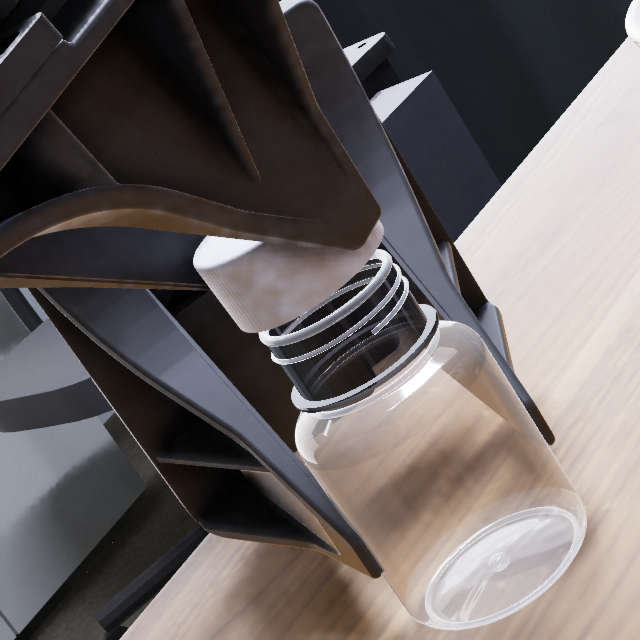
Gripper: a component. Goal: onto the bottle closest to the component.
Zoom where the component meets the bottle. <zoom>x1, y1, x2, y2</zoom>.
<zoom>200, 140, 470, 410</zoom>
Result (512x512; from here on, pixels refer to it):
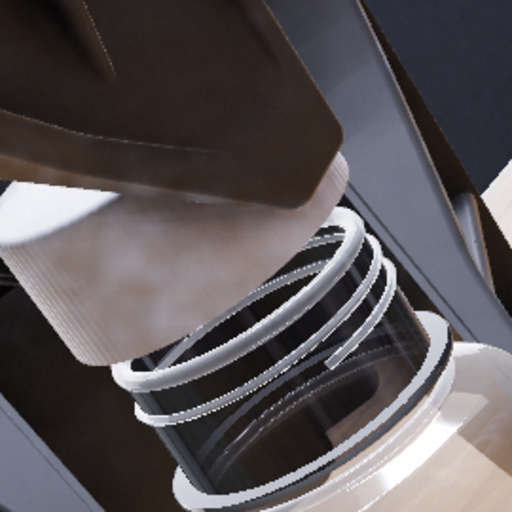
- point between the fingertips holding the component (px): [204, 213]
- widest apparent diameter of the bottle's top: 293 px
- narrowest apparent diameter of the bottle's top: 84 px
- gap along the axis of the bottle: 3.8 mm
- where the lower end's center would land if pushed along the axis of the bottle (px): [229, 289]
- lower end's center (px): [211, 261]
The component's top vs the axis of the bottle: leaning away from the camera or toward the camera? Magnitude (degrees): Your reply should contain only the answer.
toward, 1 degree
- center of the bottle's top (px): [231, 289]
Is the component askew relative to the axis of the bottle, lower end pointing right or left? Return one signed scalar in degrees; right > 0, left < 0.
3
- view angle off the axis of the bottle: 73 degrees
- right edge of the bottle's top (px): [356, 208]
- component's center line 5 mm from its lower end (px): [185, 227]
